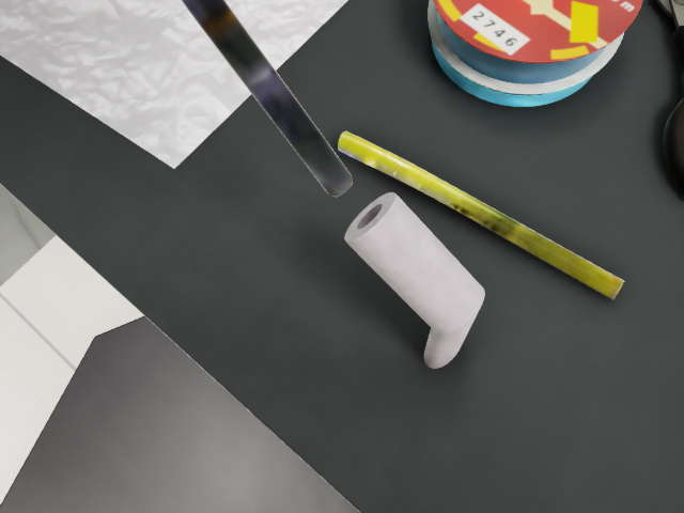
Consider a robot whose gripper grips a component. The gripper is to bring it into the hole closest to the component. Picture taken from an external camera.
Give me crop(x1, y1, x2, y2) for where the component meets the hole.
crop(250, 80, 400, 230)
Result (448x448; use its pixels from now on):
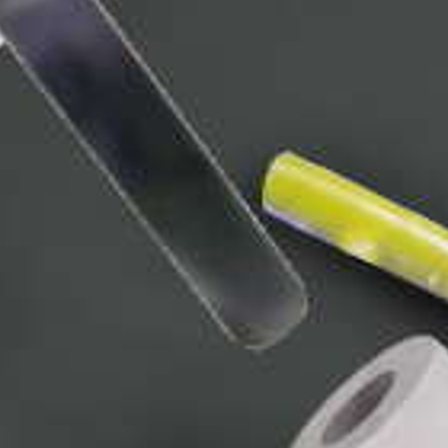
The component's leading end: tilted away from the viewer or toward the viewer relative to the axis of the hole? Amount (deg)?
Away, 8°
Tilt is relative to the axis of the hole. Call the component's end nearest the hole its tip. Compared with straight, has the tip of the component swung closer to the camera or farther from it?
farther
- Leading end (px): [279, 327]
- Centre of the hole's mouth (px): [357, 408]
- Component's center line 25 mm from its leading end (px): [104, 92]
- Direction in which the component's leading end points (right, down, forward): [0.56, 0.71, 0.43]
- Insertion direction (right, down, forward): [0.68, 0.67, 0.29]
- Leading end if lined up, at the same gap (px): [278, 325]
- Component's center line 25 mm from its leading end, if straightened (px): [73, 112]
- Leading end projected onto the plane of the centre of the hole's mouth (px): [358, 410]
